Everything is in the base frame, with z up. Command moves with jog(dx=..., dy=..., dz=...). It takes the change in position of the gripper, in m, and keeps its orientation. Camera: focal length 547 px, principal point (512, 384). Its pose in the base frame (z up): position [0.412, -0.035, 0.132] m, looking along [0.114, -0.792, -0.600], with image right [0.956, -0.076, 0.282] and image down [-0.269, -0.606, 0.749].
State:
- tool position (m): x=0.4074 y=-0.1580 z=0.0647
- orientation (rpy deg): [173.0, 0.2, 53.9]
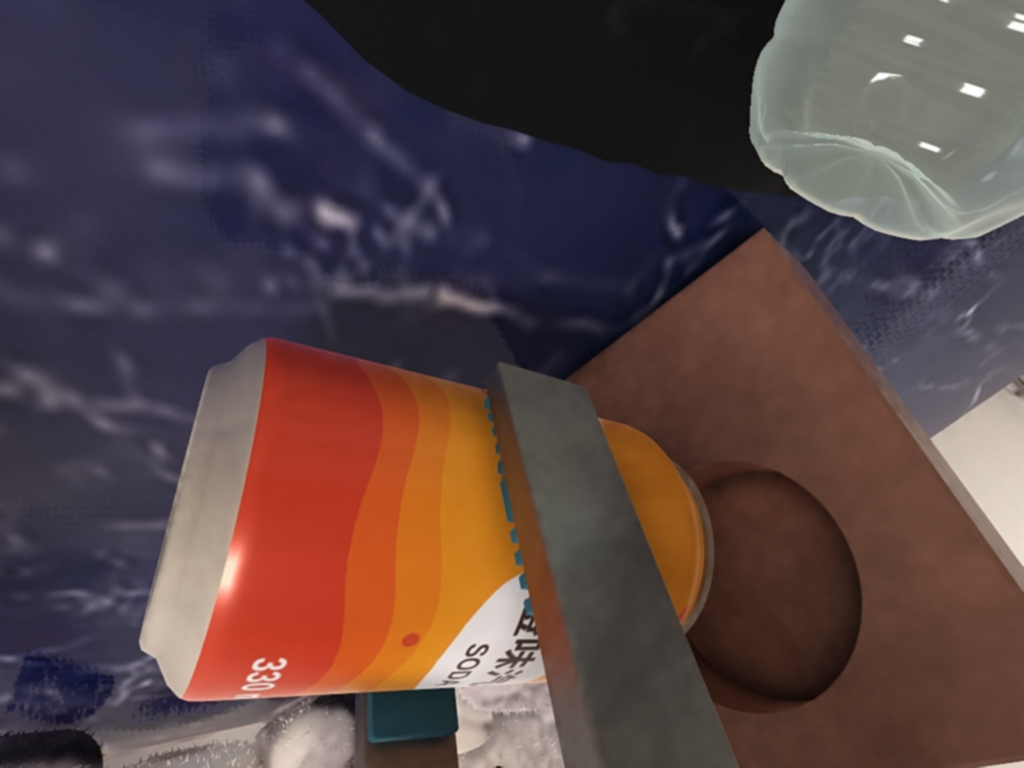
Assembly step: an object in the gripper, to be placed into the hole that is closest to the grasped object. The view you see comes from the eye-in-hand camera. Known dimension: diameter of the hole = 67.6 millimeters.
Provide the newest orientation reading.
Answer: [173.0, 0.2, 53.9]
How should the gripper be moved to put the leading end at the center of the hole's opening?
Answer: jog(dx=0.0227, dy=-0.0082, dz=0.0140)
